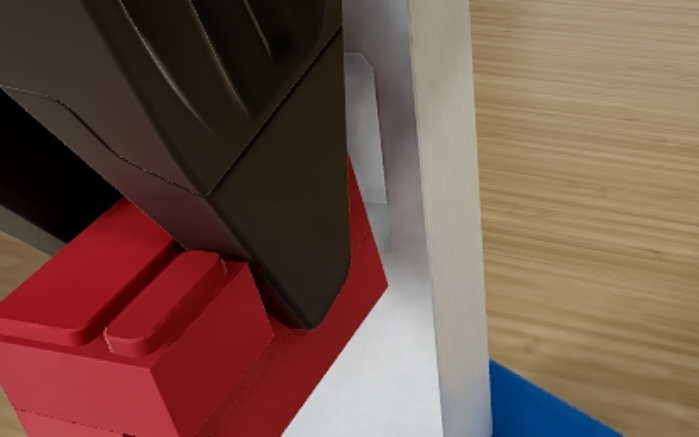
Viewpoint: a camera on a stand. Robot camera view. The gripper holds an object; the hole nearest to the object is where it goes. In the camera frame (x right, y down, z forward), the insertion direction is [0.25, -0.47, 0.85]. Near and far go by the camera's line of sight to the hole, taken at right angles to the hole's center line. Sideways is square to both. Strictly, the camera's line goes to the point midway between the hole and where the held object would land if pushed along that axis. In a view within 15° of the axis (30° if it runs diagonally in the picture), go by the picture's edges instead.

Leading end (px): (313, 192)
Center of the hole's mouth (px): (320, 154)
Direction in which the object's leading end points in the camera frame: [0.44, -0.48, 0.76]
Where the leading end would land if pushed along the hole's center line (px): (336, 153)
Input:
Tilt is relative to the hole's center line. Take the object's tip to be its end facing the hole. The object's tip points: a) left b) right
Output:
b
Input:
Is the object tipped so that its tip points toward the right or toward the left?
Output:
Its tip points toward the right.
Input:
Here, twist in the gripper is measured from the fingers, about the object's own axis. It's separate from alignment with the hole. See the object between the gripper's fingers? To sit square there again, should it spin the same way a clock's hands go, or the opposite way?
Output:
It should spin the opposite way to a clock's hands, by 2°.
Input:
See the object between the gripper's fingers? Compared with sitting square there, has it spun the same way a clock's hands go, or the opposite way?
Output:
It has spun the same way as a clock's hands, by 2°.
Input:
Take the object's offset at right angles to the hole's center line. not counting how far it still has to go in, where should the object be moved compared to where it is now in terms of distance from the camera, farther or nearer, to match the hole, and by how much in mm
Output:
farther, 1.8 mm
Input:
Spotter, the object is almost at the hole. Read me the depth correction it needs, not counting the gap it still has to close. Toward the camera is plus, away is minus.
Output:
-1.8 mm
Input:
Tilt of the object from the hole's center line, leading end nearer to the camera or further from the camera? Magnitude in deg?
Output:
8° nearer
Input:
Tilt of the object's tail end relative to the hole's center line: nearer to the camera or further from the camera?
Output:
Further
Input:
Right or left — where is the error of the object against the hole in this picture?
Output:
Right
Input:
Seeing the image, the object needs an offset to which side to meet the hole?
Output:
The left
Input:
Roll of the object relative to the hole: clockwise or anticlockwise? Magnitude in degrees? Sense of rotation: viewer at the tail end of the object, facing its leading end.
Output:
9° anticlockwise
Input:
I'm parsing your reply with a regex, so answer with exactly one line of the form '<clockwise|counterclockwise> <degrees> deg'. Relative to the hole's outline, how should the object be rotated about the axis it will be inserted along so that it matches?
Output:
clockwise 9 deg
